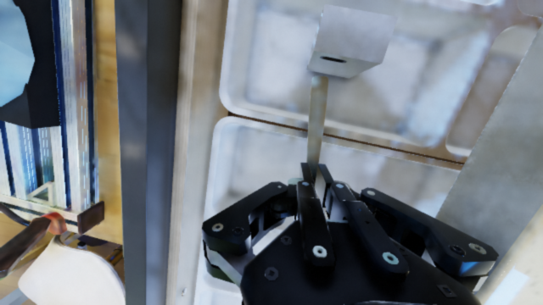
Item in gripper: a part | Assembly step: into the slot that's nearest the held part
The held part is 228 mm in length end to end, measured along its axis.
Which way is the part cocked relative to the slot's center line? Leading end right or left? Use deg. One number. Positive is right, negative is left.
-10
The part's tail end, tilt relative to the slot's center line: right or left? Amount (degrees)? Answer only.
right, 10°
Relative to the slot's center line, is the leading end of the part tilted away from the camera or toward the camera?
away
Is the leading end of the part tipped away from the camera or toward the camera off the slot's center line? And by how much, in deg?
away, 7°
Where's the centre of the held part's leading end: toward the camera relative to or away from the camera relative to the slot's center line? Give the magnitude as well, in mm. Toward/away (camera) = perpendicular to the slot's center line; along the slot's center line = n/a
Unclear from this view: probably between 1 mm away and 14 mm away. A closer look or another angle would help.
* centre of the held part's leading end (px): (320, 76)
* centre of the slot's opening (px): (333, 59)
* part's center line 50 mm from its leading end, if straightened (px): (305, 132)
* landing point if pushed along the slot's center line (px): (324, 60)
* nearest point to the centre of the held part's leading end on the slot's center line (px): (328, 76)
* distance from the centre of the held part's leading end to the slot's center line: 9 mm
